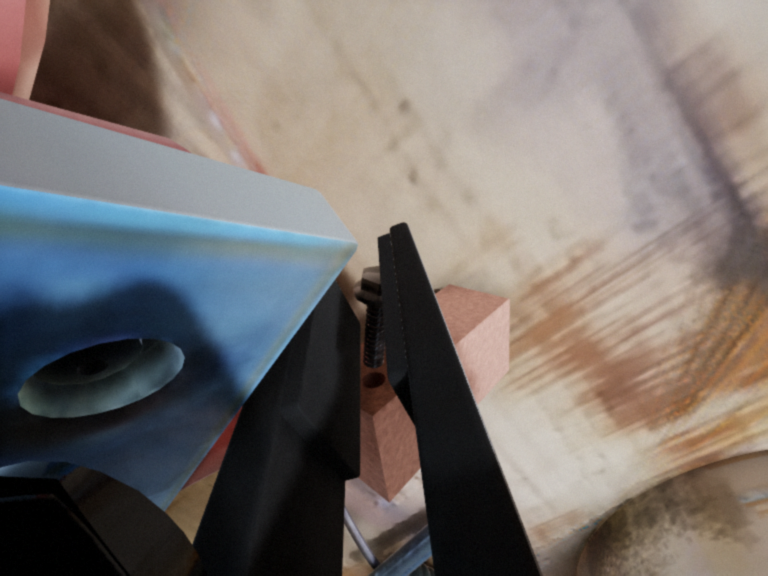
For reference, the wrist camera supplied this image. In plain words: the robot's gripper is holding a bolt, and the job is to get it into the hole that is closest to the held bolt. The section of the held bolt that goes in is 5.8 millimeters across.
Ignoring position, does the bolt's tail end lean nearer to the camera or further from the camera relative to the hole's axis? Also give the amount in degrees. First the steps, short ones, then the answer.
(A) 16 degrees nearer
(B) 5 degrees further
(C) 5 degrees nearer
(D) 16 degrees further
If it were straight, the bolt would be seen about 54° from end-on
It's seen about 49° from end-on
Its tail end leans 54 - 49 = 5° nearer to the camera, so its leading end points further from the camera
Answer: C

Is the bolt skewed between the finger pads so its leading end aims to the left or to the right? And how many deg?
Left, 26 degrees

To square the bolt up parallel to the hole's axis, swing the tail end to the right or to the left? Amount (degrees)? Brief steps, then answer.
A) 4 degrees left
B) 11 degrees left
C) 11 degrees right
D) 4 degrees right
Leading end at (373, 363)
20 mm back along its center line: (378, 301)
If it were straight, that would be at (361, 299)
The difference has a component of 15.7 px to the right
At about 3.99 px/mm, that's 15.7 / 3.99 = 3.9 mm
Its tail end leans asin(3.9 / 20) = 11° that way, so its leading end points to the left
Answer: B

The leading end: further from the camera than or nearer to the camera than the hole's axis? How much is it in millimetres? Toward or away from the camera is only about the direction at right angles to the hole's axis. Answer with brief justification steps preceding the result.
Leading end at (373, 363), hole at (373, 379)
Gap along the axis ≈ 2.3 mm
Pushed straight in, it lands at (374, 369)
Its miss has a component of 9.7 px further from the camera
Scale that way ≈ 2.3 px/mm
Offset = 9.7 / 2.3 = 4.2 mm
Answer: Further, 4.2 mm

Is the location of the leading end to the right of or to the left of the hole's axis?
Right

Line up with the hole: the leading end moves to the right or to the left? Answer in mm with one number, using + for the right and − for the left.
-0.7

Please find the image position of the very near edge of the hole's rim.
(374, 387)

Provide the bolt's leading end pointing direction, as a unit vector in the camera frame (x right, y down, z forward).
[-0.08, 0.87, 0.49]

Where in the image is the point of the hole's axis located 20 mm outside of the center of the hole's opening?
(361, 315)

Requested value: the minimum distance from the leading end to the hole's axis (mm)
4.3 mm
